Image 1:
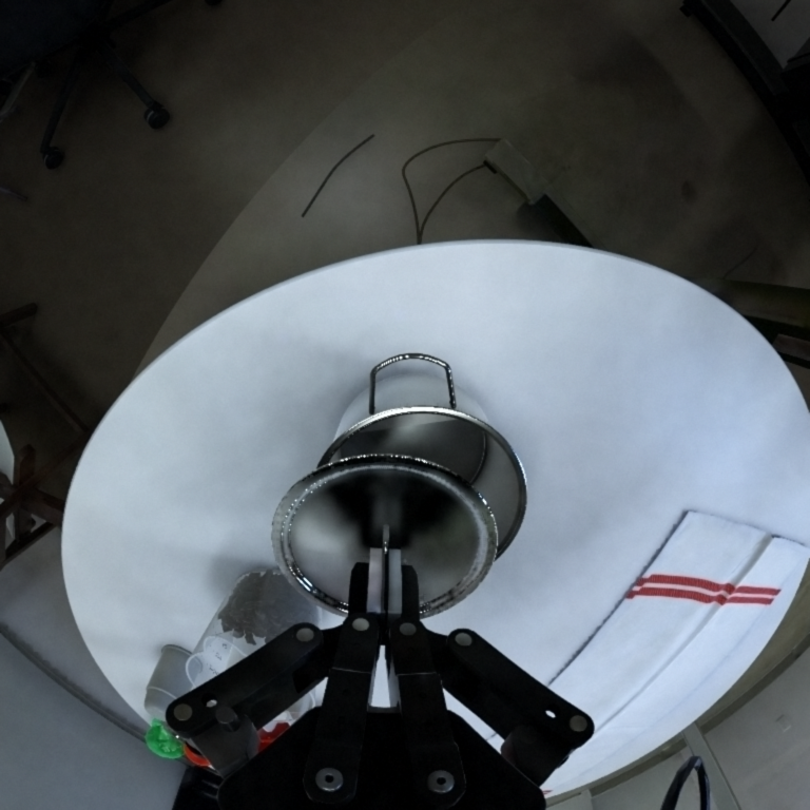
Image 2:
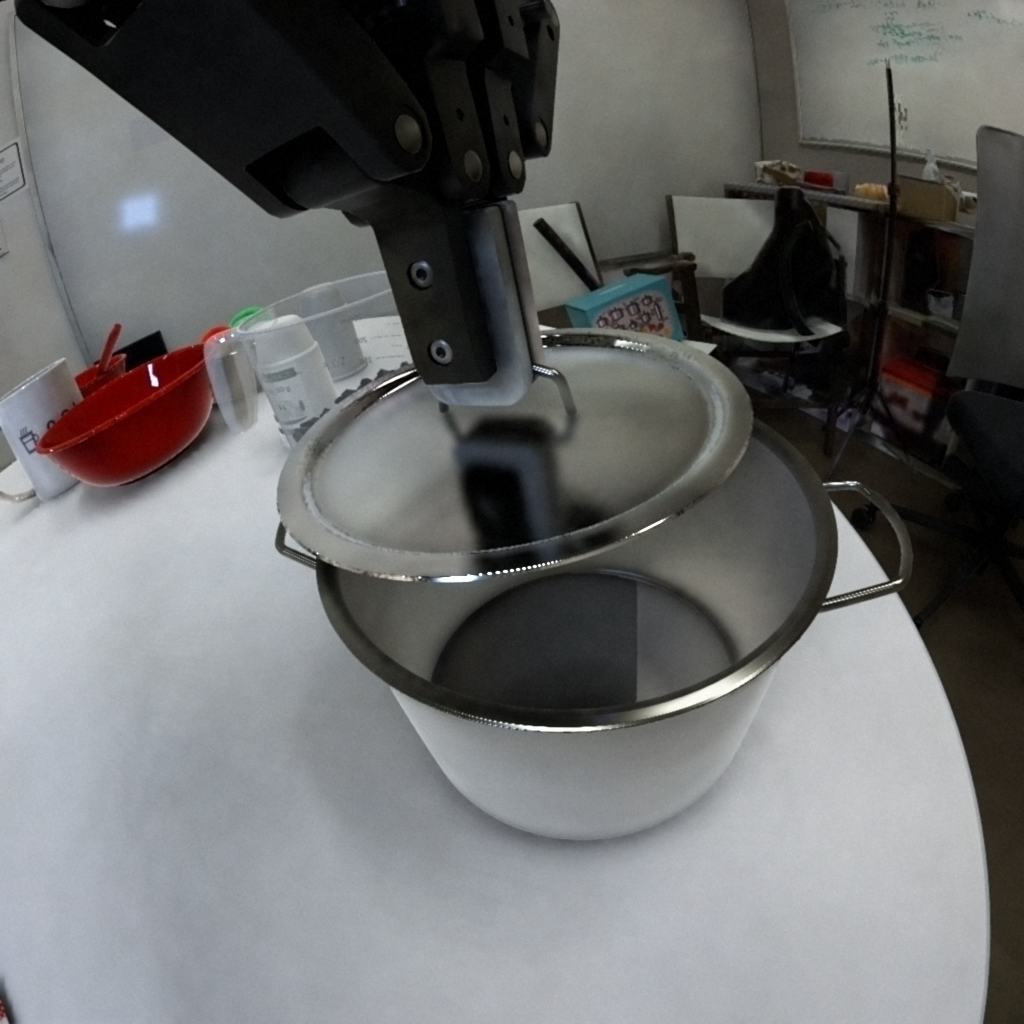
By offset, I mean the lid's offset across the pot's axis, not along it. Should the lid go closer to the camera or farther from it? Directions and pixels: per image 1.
Closer

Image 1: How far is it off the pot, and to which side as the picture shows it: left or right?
15.8 mm to the left

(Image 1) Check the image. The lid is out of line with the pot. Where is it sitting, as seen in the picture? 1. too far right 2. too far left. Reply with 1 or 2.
2

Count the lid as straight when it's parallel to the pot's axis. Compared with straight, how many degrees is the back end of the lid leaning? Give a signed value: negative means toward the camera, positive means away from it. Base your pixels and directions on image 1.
+3°
